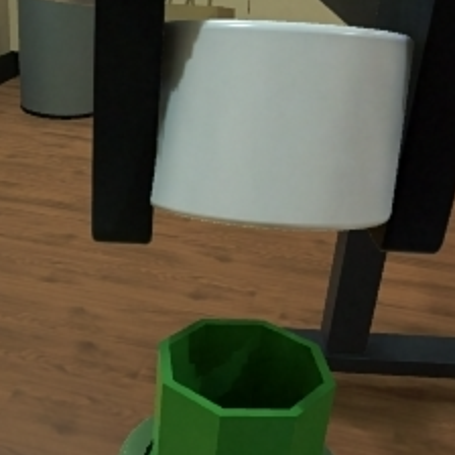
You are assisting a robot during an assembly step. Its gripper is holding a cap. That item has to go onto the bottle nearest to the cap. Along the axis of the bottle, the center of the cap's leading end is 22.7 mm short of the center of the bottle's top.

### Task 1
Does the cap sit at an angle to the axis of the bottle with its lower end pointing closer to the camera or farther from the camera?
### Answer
Closer
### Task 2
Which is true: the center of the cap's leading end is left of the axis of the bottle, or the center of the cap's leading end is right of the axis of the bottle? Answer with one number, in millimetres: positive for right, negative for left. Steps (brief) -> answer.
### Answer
Lower end at (263, 207), bottle at (244, 363)
Gap along the axis ≈ 22.7 mm
Pushed straight on, it lands at (243, 361)
Its miss has a component of 0.5 px left
Scale that way ≈ 7.38 px/mm
Offset = 0.5 / 7.38 = 0.1 mm
Answer: -0.1
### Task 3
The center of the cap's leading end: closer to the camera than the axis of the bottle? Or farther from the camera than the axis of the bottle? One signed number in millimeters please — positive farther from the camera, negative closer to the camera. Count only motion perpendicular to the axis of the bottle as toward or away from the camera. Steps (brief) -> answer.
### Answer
Lower end at (263, 207), bottle at (244, 363)
Gap along the axis ≈ 22.7 mm
Pushed straight on, it lands at (243, 361)
Its miss has a component of 1.3 px farther from the camera
Scale that way ≈ 4.07 px/mm
Offset = 1.3 / 4.07 = 0.3 mm
Answer: +0.3
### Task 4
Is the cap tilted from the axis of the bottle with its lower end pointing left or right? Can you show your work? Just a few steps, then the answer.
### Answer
Lower end at (263, 207)
20 mm back along its center line: (280, 36)
If it were straight, that would be at (285, 39)
The difference has a component of 5.6 px left
At about 8.93 px/mm, that's 5.6 / 8.93 = 0.6 mm
Its tail end leans asin(0.6 / 20) = 2° that way, so its lower end points right
Answer: Right
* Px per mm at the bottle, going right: 7.4
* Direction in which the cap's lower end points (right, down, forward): [-0.06, 0.96, 0.26]
